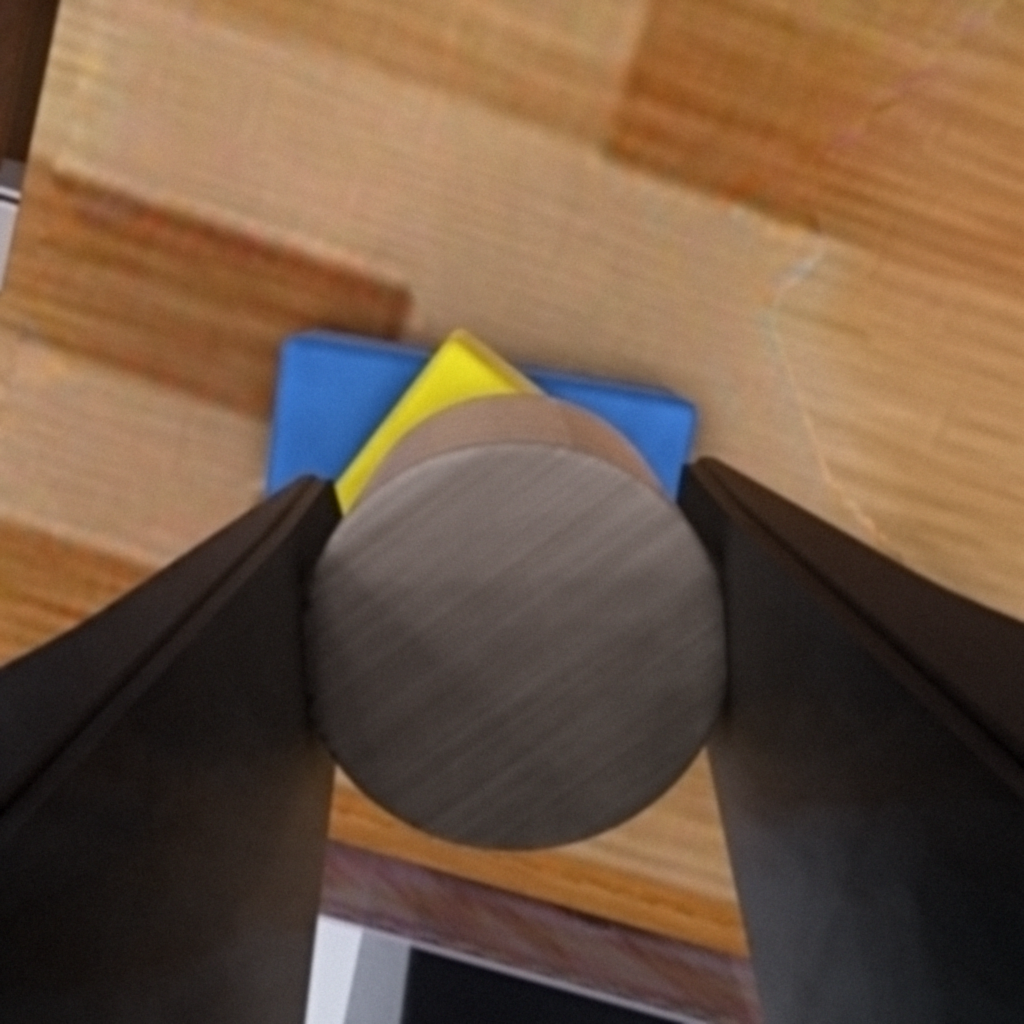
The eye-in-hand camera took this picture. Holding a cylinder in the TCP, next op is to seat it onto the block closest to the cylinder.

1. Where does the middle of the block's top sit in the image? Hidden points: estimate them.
[479, 514]
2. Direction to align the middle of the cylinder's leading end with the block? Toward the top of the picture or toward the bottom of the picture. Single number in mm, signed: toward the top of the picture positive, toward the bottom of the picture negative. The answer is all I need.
-3.5
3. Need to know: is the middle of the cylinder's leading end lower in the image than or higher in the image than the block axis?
higher
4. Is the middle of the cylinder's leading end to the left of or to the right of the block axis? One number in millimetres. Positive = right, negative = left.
3.7
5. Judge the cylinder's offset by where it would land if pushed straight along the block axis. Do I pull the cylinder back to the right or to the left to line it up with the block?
left
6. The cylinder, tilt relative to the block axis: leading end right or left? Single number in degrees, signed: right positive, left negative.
0
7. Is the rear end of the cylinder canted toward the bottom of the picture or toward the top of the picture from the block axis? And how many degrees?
1° down
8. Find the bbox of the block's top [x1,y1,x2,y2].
[300, 334, 658, 682]
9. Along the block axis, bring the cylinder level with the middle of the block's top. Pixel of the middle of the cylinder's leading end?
[508, 487]
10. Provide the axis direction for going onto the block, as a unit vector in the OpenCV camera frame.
[-0.01, -0.21, 0.98]
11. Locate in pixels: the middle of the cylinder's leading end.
[512, 550]
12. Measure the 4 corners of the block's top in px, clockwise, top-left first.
[450, 334], [658, 499], [505, 682], [300, 530]
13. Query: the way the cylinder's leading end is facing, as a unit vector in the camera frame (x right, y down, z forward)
[-0.01, -0.22, 0.97]
